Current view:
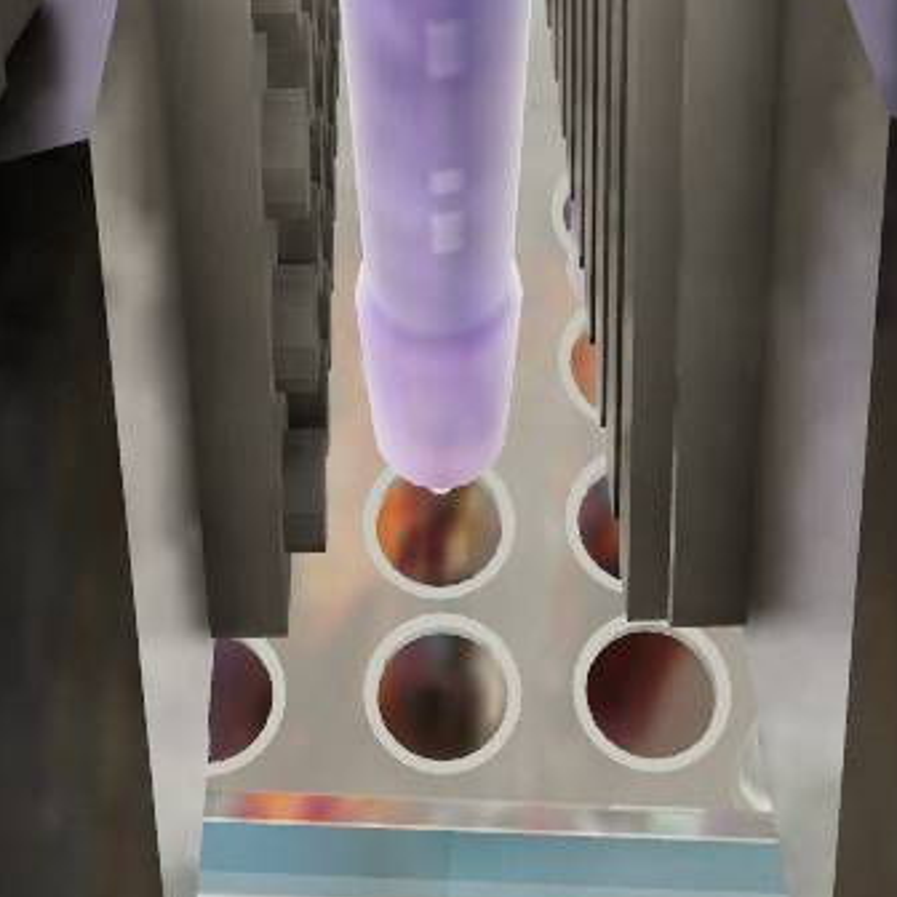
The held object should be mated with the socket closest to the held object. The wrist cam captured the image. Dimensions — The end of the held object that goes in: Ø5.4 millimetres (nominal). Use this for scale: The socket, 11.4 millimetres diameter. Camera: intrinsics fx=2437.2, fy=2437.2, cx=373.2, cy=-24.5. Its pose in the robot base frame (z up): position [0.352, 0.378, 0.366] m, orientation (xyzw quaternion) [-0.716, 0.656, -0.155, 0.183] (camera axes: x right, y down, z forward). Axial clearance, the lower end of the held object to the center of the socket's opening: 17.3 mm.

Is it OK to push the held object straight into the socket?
Yes. It's lined up and straight, so guide it straight in.
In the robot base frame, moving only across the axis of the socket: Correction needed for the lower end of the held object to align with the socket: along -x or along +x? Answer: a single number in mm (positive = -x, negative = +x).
-1.5
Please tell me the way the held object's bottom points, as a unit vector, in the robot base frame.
[-0.02, -0.01, -1.00]
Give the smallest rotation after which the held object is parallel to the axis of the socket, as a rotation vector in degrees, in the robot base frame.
[1, -1, 0]
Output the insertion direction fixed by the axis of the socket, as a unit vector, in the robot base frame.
[0.00, 0.00, -1.00]
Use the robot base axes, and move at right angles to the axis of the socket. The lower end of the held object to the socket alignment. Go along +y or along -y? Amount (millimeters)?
0.2 mm +y
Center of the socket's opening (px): [438, 522]
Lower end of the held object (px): [440, 485]
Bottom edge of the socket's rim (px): [439, 586]
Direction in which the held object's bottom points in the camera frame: [0.03, 0.48, 0.88]
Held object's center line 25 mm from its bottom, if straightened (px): [442, 391]
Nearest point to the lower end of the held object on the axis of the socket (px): [440, 467]
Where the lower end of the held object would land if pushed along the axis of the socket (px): [439, 539]
